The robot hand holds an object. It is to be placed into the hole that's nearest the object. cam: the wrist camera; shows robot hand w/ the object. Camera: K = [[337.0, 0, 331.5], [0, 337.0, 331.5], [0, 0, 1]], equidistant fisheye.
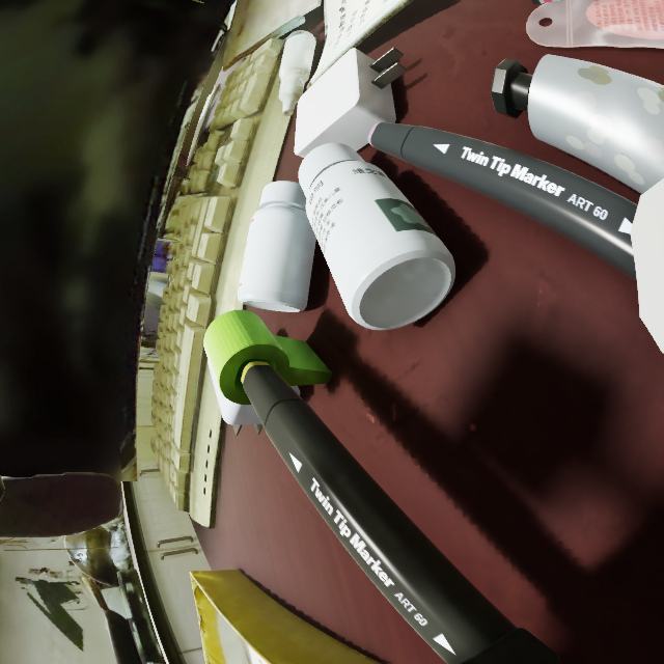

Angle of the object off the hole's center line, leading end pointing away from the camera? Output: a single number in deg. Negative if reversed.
-1
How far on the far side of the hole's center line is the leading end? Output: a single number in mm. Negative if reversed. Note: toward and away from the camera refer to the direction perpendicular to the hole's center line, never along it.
-2.6
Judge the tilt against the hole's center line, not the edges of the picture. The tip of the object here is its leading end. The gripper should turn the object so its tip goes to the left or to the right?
So the tip goes to the right.
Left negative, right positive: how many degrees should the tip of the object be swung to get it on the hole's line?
4°
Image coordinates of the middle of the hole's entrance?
[255, 376]
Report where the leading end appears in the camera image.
[254, 373]
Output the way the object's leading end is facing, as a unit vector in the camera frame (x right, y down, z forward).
[-0.55, -0.47, 0.69]
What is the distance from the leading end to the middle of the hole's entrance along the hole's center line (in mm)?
1.2 mm
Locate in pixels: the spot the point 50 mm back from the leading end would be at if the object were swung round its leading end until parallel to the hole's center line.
[316, 476]
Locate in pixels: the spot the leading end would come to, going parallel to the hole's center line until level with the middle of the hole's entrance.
[253, 371]
